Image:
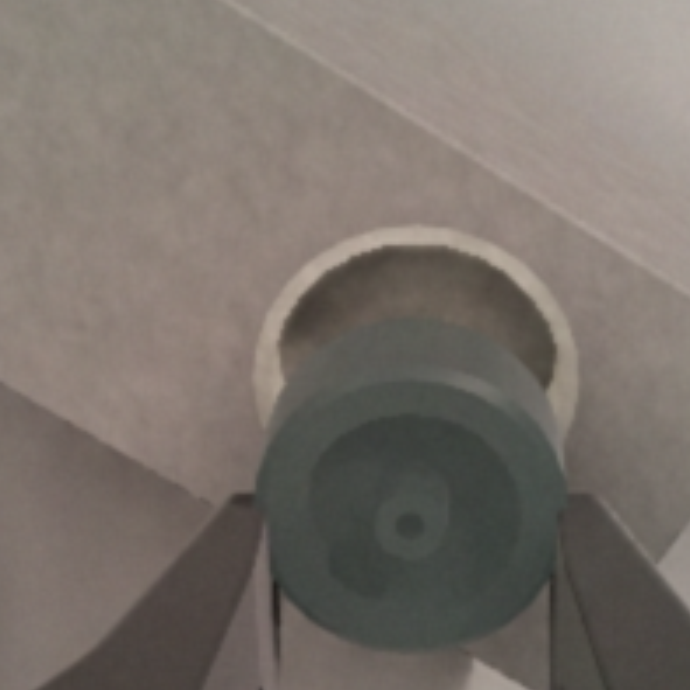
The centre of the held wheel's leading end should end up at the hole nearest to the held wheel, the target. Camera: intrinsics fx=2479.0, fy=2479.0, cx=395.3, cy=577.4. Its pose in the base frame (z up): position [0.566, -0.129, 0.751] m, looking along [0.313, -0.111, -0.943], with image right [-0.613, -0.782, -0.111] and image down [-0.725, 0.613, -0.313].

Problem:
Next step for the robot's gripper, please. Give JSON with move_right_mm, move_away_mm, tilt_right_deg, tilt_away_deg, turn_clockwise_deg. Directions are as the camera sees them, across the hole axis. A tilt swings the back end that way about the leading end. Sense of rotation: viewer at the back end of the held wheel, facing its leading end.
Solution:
{"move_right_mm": 0.0, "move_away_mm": 0.0, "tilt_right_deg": 0, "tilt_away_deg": 2, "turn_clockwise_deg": 0}

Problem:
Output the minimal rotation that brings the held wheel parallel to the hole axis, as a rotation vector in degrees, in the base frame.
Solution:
[-1, -1, 0]
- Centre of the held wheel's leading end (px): (412,456)
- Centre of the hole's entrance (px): (415,381)
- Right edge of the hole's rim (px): (560,388)
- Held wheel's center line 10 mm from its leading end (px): (410,511)
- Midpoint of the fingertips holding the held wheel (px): (413,561)
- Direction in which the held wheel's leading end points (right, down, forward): [0.02, -0.42, 0.91]
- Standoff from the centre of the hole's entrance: 14 mm
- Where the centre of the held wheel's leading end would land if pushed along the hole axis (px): (416,381)
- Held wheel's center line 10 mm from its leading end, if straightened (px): (410,515)
